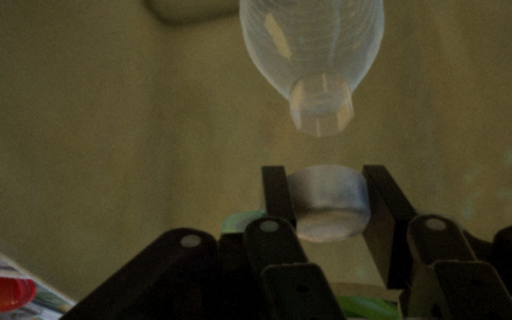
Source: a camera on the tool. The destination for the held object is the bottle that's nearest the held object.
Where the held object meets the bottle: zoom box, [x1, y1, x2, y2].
[210, 50, 430, 270]
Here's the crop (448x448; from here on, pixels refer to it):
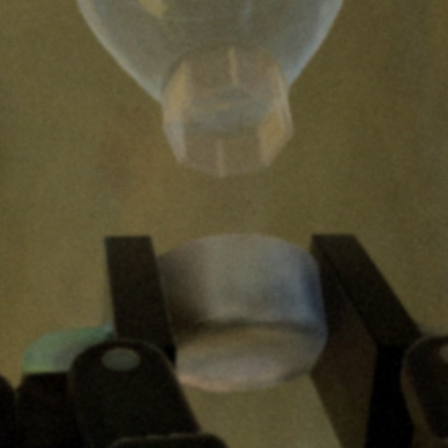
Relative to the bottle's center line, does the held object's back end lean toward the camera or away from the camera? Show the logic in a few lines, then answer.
Leading end at (228, 275)
10 mm back along its center line: (234, 334)
If it were straight, that would be at (233, 326)
The difference has a component of 8.8 px away from the camera
At about 4.05 px/mm, that's 8.8 / 4.05 = 2.2 mm
Its back end leans asin(2.2 / 10) = 13° that way, so its leading end points toward the camera
Final answer: Away
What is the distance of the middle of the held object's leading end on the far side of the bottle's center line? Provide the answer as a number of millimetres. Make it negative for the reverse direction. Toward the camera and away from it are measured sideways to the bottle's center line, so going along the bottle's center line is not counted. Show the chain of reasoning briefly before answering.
Leading end at (228, 275), bottle at (228, 132)
Gap along the axis ≈ 35.3 mm
Pushed straight on, it lands at (214, 124)
Its miss has a component of 9.5 px toward the camera
Scale that way ≈ 4.16 px/mm
Offset = 9.5 / 4.16 = 2.3 mm
Final answer: -2.3
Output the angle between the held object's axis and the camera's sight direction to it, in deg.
62°
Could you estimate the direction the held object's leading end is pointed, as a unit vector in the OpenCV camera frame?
[-0.02, -0.86, 0.51]
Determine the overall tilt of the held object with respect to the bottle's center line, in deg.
13°
